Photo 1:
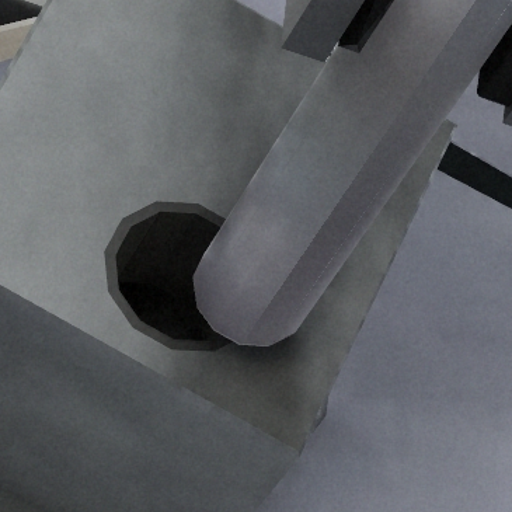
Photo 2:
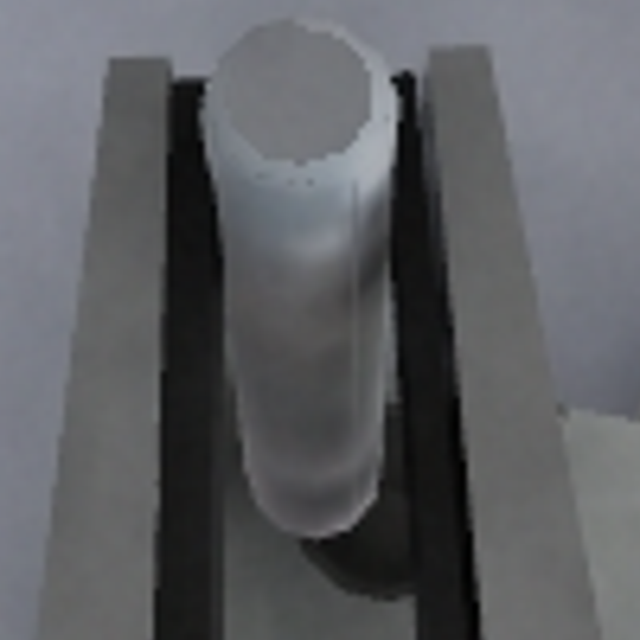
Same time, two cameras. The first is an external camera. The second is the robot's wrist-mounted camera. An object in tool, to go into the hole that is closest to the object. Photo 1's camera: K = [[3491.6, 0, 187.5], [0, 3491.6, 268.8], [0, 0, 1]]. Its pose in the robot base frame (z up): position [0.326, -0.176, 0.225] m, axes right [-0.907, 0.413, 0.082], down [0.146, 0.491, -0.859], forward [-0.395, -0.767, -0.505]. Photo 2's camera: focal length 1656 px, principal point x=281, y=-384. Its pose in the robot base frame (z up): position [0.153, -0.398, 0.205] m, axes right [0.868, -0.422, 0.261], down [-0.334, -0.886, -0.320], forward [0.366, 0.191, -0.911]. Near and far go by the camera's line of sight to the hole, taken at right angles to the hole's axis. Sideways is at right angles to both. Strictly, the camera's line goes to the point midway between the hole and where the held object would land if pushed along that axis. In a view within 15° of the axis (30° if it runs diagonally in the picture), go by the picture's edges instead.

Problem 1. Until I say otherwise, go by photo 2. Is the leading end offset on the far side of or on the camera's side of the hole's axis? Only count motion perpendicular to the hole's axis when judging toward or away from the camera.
Far side
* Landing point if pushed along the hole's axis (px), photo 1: x=239, y=308
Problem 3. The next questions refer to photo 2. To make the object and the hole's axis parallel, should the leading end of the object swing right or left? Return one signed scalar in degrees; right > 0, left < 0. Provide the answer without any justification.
0
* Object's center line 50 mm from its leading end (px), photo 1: x=434, y=16
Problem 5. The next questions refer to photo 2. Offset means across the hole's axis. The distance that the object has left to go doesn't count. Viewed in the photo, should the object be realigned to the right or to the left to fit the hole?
Right
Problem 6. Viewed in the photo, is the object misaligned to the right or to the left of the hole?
Left
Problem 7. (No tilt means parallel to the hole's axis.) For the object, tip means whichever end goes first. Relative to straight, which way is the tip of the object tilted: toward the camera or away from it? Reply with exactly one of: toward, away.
away
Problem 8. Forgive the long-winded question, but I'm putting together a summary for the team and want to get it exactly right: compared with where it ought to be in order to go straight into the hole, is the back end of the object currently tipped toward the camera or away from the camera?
Toward
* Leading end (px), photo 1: x=244, y=300
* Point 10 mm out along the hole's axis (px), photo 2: x=385, y=448
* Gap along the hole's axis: 1.7 mm
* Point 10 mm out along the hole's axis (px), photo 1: x=215, y=230
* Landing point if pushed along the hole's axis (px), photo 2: x=313, y=478
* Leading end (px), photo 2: x=313, y=469
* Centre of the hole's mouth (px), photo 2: x=382, y=496
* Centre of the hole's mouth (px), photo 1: x=185, y=275
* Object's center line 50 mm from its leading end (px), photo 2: x=304, y=222
